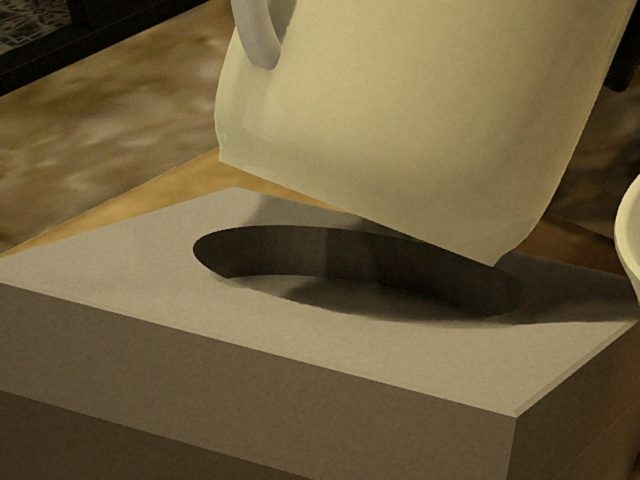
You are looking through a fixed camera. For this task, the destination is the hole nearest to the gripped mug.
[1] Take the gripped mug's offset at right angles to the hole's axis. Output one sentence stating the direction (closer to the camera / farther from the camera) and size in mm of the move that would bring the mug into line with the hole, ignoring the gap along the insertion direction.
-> Move it 9.6 mm farther from the camera.
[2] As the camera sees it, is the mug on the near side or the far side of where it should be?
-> the near side
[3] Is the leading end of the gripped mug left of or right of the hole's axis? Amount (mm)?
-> Left, 2.9 mm
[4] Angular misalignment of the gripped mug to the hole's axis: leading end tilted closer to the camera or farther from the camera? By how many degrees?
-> Closer, 12°
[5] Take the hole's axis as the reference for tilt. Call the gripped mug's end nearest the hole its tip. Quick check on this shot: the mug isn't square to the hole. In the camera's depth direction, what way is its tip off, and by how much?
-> Toward the camera, 12°
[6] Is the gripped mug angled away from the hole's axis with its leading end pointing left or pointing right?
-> Left
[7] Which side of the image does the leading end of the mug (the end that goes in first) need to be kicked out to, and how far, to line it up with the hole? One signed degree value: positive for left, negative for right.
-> -13°
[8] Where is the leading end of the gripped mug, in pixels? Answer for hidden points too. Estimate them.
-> [355, 213]
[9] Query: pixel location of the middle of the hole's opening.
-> [360, 269]
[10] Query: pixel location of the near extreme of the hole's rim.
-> [354, 313]
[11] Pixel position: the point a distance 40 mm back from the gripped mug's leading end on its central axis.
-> [422, 42]
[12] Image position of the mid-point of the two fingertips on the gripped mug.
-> [437, 8]
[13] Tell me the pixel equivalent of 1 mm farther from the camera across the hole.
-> 1.1
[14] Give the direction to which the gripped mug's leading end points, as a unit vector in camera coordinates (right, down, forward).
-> [-0.36, 0.93, 0.02]
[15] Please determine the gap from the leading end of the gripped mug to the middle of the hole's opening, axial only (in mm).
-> 14.5 mm
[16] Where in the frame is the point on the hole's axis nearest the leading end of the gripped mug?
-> [369, 206]
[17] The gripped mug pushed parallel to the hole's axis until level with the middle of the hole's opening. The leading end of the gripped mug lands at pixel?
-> [346, 277]
